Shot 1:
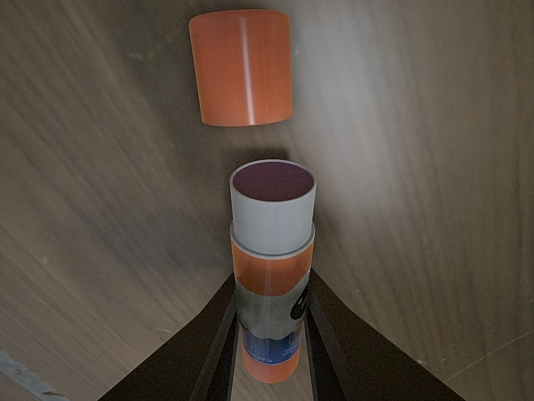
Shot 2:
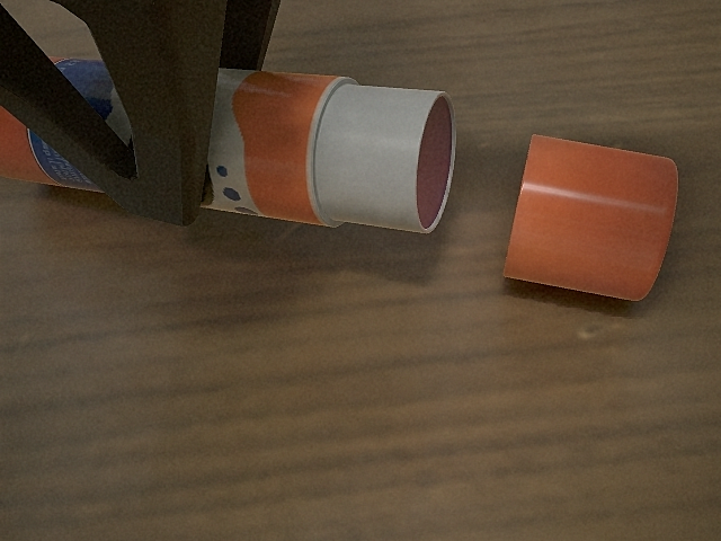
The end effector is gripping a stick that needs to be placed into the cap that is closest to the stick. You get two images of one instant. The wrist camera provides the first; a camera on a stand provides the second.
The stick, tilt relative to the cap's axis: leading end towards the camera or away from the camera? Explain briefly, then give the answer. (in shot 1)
Leading end at (273, 178)
50 mm back along its center line: (271, 291)
If it were straight, that would be at (279, 306)
The difference has a component of 14.2 px away from the camera
At about 2.06 px/mm, that's 14.2 / 2.06 = 6.9 mm
Its tail end leans asin(6.9 / 50) = 8° that way, so its leading end points towards the camera
So: Towards
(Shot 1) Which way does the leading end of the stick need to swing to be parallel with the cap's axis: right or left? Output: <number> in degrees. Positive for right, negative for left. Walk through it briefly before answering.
Leading end at (273, 178)
50 mm back along its center line: (271, 291)
If it were straight, that would be at (279, 306)
The difference has a component of 6.1 px left
At about 2.68 px/mm, that's 6.1 / 2.68 = 2.3 mm
Its tail end leans asin(2.3 / 50) = 3° that way, so its leading end points right
So: -3
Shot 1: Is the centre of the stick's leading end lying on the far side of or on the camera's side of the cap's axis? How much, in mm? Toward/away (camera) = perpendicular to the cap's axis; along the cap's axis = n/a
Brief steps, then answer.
Shot 1: leading end at (273, 178), cap at (247, 116)
Shot 2: leading end at (437, 163), cap at (517, 206)
Let g be the gap along the axis, d the offset away from shot 1's camera, and s the offset to the right in shot 1
s ≈ 6.3 mm
In shot 1 it looks 16.8 mm out along the axis: 0.99 g - 0.17 d + 0.01 s = 16.8
In shot 2 it looks -4.6 mm across the axis (down is positive): 0.64 d + 0.76 s = -4.6
Solving: g = 14.4 mm, d = -14.7 mm
So: 14.7 mm to the camera's side
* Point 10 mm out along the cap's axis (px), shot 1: (250, 148)
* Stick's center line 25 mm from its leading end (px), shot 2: (307, 149)
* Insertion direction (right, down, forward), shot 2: [0.96, 0.20, -0.21]
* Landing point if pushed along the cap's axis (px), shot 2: (522, 178)
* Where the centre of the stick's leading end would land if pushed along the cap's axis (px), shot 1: (270, 125)
